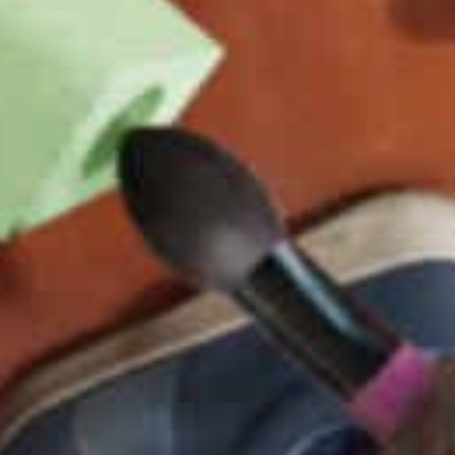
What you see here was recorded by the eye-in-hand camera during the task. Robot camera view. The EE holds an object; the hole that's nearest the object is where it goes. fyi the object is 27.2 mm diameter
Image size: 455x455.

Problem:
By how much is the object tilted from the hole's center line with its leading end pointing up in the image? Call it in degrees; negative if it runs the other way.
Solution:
4
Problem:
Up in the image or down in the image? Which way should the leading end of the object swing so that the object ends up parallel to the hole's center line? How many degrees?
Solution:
Down, 4°
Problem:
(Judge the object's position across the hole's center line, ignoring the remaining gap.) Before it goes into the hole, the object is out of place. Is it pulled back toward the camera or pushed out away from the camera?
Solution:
Pulled back
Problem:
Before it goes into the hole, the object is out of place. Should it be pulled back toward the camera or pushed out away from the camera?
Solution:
Pushed out
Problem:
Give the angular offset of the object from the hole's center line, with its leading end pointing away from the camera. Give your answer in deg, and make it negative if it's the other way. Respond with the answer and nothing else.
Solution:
9
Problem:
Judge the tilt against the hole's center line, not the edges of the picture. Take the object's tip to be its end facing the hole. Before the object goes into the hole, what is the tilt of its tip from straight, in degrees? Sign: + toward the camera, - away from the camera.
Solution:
-9°
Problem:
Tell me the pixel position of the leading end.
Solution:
[128, 135]
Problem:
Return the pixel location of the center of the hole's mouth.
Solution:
[122, 132]
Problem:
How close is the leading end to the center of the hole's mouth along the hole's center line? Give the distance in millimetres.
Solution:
3.9 mm
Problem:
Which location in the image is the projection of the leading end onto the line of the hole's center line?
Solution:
[135, 143]
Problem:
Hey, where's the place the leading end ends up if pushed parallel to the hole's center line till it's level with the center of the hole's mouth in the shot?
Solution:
[115, 123]
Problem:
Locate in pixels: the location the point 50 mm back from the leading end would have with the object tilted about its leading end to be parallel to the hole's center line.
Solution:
[309, 292]
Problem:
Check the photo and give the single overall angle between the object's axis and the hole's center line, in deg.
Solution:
9°
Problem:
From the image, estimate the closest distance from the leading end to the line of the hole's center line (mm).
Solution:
10.3 mm
